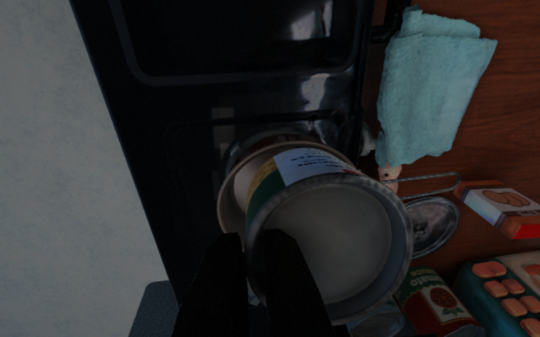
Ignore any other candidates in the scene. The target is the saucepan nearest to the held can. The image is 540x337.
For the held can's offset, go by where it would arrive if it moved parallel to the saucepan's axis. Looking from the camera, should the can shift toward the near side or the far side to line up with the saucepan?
Far side
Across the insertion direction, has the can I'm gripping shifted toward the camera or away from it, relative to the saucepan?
It has shifted toward the camera.
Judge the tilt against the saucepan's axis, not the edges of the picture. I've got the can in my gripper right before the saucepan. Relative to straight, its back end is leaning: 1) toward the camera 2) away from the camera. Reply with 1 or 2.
1
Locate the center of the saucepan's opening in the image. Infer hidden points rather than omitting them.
[291, 209]
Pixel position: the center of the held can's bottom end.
[302, 202]
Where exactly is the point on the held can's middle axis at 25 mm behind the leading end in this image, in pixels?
[312, 221]
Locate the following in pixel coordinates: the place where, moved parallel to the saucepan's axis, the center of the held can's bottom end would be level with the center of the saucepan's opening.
[298, 191]
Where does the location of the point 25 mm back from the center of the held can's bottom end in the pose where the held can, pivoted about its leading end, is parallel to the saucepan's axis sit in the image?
[312, 231]
